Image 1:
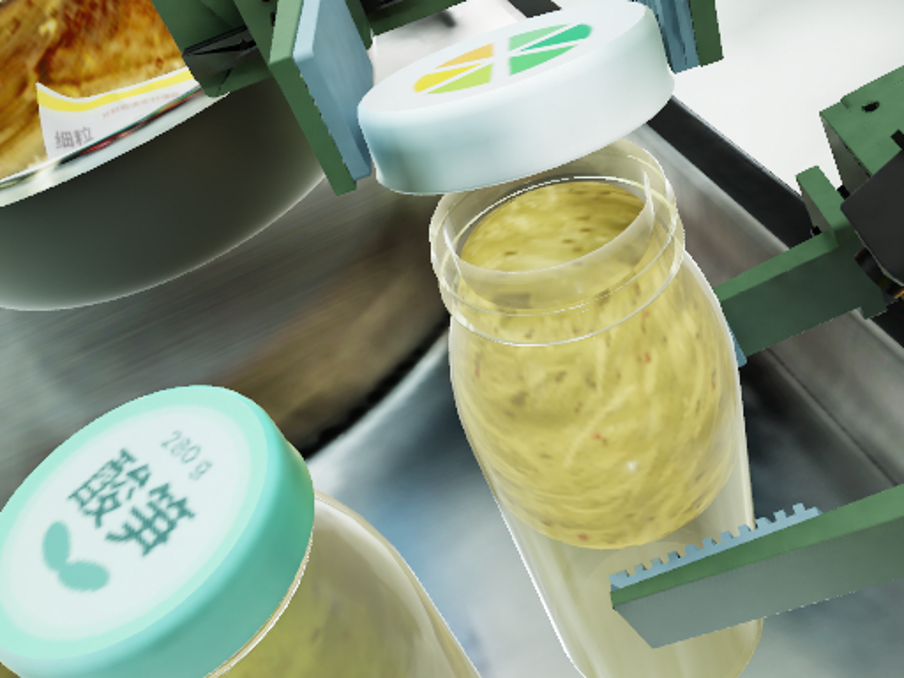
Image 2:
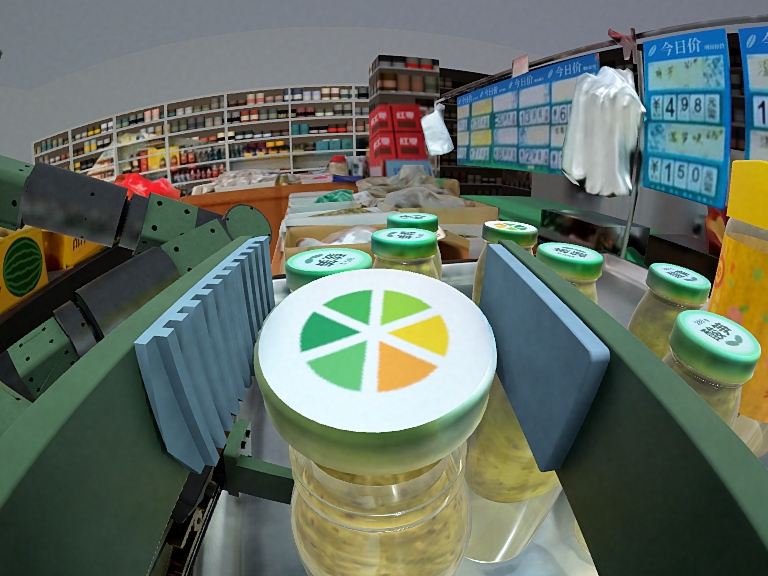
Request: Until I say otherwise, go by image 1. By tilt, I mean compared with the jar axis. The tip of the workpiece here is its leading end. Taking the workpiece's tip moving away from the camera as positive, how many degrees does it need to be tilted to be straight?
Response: 14°

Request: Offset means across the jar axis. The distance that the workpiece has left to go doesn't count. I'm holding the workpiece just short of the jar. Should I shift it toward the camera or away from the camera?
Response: I should shift it away from the camera.

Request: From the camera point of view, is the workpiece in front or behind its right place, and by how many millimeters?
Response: In front, 0.9 mm
